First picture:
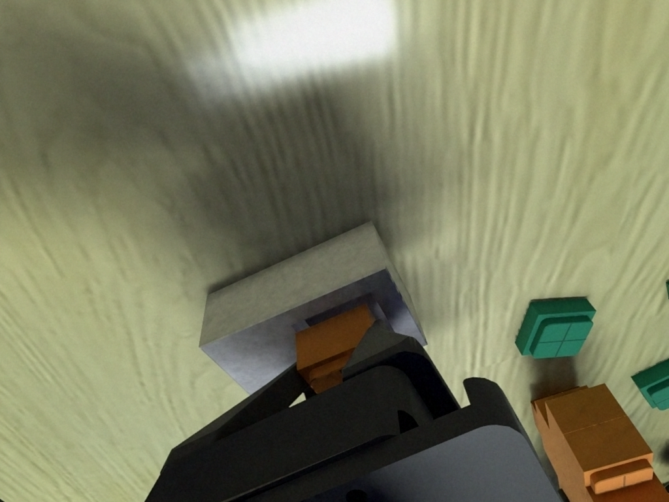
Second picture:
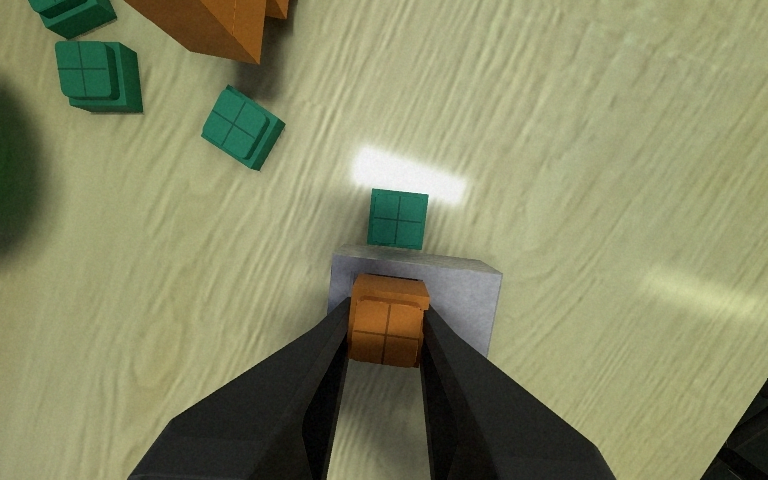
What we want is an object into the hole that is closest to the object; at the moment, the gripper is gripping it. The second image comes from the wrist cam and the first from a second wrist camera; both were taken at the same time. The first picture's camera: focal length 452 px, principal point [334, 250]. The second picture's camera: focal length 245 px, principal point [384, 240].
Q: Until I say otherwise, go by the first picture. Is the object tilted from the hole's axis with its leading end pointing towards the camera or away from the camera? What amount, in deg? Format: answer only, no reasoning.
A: 1.6° away
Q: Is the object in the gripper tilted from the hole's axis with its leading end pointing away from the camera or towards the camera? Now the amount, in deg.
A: 1.6° away
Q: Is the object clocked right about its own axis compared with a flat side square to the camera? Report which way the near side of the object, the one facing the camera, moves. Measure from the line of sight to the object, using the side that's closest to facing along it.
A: No
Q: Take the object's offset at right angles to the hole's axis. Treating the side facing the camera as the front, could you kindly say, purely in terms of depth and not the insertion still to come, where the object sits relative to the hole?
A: Behind it
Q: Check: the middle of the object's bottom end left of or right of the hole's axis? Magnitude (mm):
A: 1.5 mm left
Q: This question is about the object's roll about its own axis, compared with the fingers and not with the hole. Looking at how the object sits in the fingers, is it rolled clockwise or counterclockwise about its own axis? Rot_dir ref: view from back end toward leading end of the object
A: Clockwise
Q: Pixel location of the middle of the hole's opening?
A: [348, 334]
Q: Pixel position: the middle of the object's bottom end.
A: [346, 342]
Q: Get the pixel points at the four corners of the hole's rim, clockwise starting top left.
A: [290, 325], [370, 291], [401, 343], [329, 372]
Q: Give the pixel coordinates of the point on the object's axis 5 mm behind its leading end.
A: [347, 351]
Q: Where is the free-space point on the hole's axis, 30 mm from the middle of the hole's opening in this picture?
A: [359, 395]
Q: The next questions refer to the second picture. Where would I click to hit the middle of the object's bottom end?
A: [387, 308]
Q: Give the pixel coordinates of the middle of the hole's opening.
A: [382, 309]
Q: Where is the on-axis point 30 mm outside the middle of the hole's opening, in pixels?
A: [380, 343]
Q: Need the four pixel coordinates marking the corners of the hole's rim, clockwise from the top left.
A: [350, 271], [423, 279], [413, 347], [343, 338]
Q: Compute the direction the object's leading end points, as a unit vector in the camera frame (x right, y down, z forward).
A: [0.03, -0.16, 0.99]
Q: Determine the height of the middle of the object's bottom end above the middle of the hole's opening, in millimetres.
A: 1.7
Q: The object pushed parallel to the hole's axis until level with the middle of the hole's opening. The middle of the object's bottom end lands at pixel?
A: [387, 307]
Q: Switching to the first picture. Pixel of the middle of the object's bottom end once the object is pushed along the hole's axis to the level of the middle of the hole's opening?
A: [345, 339]
